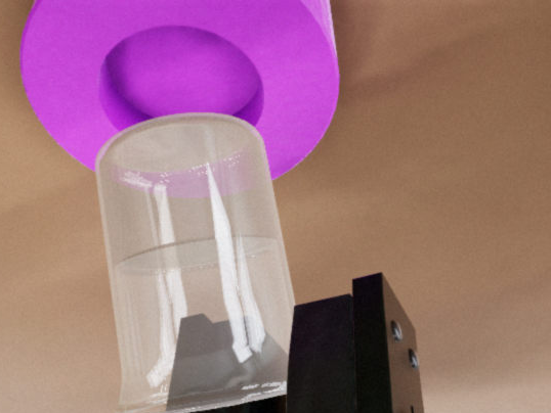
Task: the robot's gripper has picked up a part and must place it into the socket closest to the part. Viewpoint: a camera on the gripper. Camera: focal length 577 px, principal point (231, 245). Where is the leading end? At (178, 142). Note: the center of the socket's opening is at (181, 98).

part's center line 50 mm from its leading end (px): (219, 395)
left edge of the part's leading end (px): (97, 151)
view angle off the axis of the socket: 40.5 degrees
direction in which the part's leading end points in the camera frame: [-0.17, -0.97, 0.19]
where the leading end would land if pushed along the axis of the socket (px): (182, 105)
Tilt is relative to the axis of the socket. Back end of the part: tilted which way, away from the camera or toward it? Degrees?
Away from the camera, 23.0°
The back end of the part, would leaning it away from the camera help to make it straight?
No
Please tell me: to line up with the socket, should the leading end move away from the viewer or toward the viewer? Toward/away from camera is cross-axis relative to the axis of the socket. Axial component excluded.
toward
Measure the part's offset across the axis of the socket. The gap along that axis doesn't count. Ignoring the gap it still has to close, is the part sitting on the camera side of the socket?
No
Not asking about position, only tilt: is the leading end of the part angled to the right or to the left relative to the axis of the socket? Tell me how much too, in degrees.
left, 14.6 degrees
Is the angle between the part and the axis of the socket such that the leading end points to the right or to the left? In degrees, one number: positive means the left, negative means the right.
14.6
